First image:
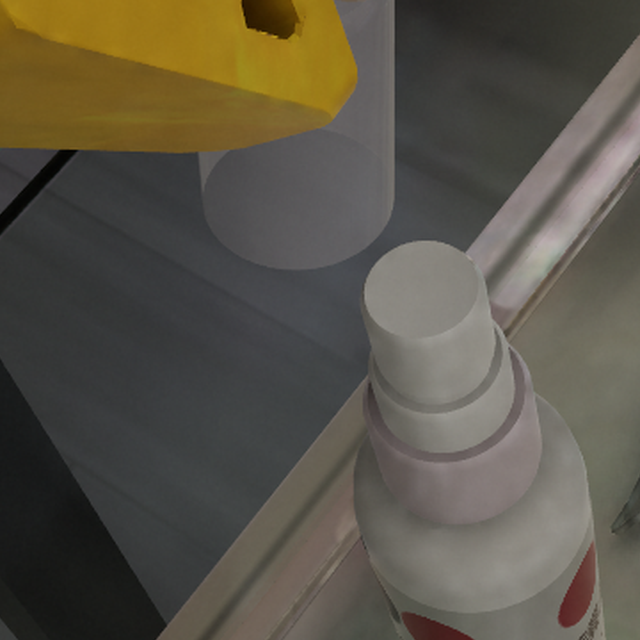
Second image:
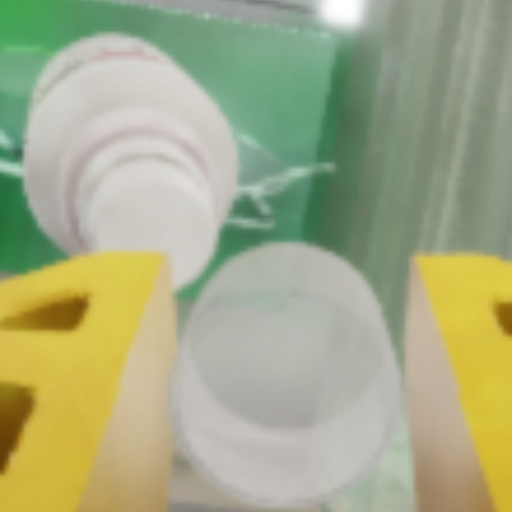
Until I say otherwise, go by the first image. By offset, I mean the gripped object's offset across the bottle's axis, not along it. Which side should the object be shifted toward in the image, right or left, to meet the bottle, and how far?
Right, 8.9 mm
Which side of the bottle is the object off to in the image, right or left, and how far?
Left, 8.9 mm
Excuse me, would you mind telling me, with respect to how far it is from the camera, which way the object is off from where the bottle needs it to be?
Too near the camera
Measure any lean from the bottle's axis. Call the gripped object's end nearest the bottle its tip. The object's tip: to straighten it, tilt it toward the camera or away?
Away, by 4°.
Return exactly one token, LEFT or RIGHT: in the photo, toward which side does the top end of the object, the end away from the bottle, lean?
RIGHT
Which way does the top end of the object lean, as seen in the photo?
Right
